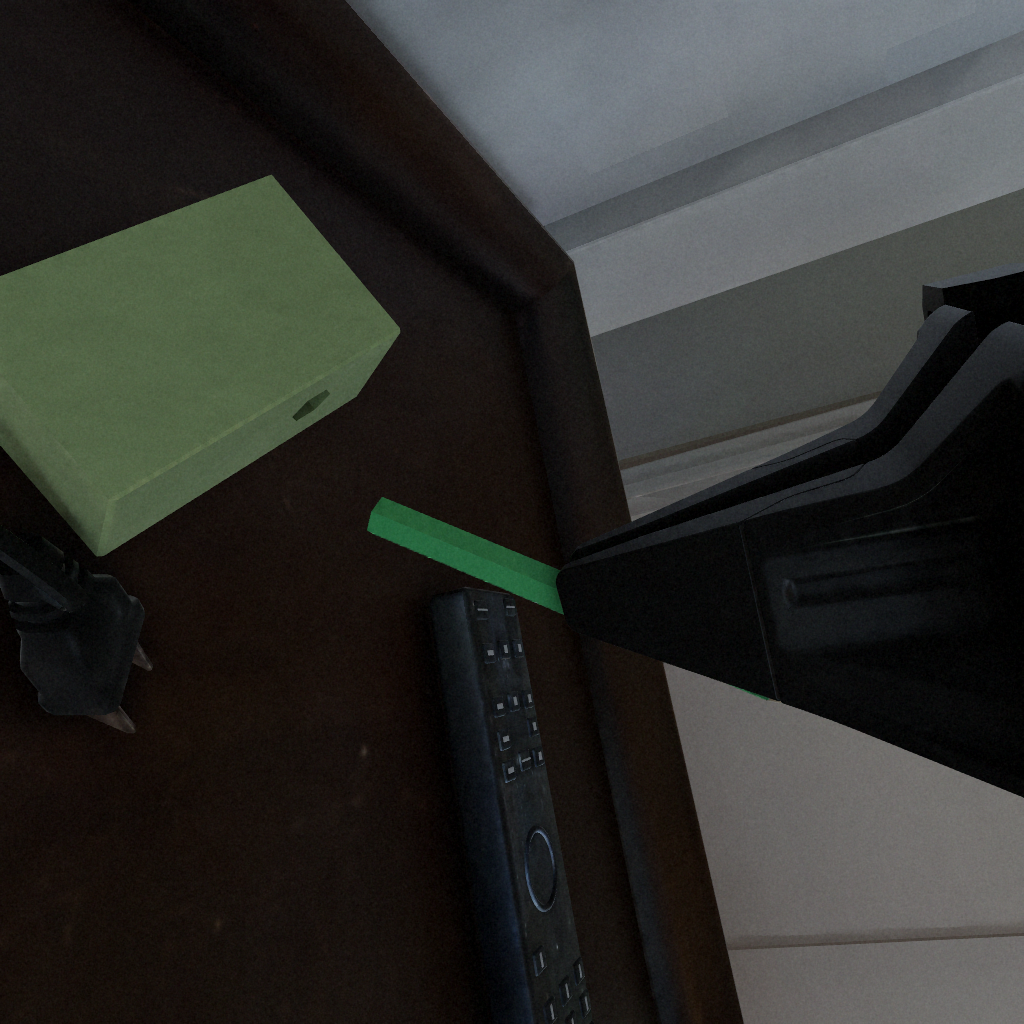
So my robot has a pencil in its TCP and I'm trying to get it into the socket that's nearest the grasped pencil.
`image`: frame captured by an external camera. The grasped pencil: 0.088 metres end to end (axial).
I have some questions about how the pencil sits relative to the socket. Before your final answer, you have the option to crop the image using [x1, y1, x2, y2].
[160, 330, 580, 750]
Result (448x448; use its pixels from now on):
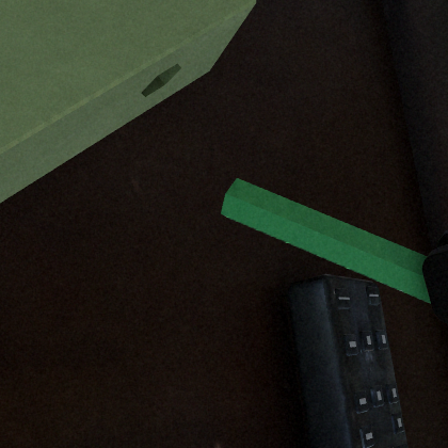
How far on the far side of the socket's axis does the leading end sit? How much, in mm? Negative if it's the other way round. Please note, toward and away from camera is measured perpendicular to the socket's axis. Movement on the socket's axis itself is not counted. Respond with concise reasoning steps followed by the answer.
Leading end at [231, 197], socket at [161, 80]
Gap along the axis ≈ 20.8 mm
Pushed straight in, it lands at [153, 105]
Its miss has a component of 14.4 px further from the camera
Scale that way ≈ 1.26 px/mm
Offset = 14.4 / 1.26 = 11.4 mm
Answer: 11.4
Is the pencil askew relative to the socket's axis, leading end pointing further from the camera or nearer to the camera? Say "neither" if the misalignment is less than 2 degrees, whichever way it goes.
further
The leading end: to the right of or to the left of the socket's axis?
left
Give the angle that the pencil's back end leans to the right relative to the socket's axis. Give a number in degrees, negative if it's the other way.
26
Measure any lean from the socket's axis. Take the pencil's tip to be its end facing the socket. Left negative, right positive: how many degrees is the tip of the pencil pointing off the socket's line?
-26°
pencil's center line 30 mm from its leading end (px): [389, 263]
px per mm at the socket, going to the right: 6.3
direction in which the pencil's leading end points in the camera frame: [-0.91, -0.37, 0.19]
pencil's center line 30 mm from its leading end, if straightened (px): [342, 329]
